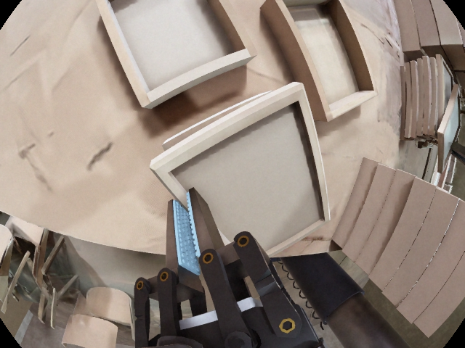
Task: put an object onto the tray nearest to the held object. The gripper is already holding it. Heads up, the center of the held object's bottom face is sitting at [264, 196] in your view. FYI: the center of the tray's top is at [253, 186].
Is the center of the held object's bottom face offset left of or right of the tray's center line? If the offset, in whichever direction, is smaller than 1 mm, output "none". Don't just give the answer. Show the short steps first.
Leading end at [264, 196], tray at [253, 186]
Gap along the axis ≈ 31.2 mm
Pushed straight on, it lands at [253, 185]
Its miss has a component of 0.1 px right
Scale that way ≈ 0.84 px/mm
Offset = 0.1 / 0.84 = 0.1 mm
=> none

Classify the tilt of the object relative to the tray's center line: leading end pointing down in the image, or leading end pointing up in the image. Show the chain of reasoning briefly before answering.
Leading end at [264, 196]
10 mm back along its center line: [268, 202]
If it were straight, that would be at [268, 200]
The difference has a component of 2.0 px down in the image
At about 0.96 px/mm, that's 2.0 / 0.96 = 2.1 mm
Its back end leans asin(2.1 / 10) = 12° that way, so its leading end points up in the image
=> up

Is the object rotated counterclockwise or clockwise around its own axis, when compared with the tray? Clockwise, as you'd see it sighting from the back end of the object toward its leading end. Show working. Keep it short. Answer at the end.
Across its leading end, its midline runs from [207, 227] to [317, 164]
Matched to the tray, that would run from [205, 224] to [318, 167]
So it's rolled about 4° counterclockwise
=> counterclockwise

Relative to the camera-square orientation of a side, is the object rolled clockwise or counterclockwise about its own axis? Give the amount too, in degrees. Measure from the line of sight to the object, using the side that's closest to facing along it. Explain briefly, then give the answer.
Across its leading end, its midline runs from [207, 227] to [317, 164]
Square to the camera, that would run from [210, 229] to [316, 160]
So it's rolled about 5° clockwise
=> 5° clockwise

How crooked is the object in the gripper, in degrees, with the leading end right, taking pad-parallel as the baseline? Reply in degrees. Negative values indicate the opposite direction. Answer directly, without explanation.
0

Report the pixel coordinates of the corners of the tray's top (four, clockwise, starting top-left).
[160, 145], [273, 89], [315, 214], [235, 260]

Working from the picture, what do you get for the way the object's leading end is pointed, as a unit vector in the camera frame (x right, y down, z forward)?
[-0.24, -0.49, 0.84]
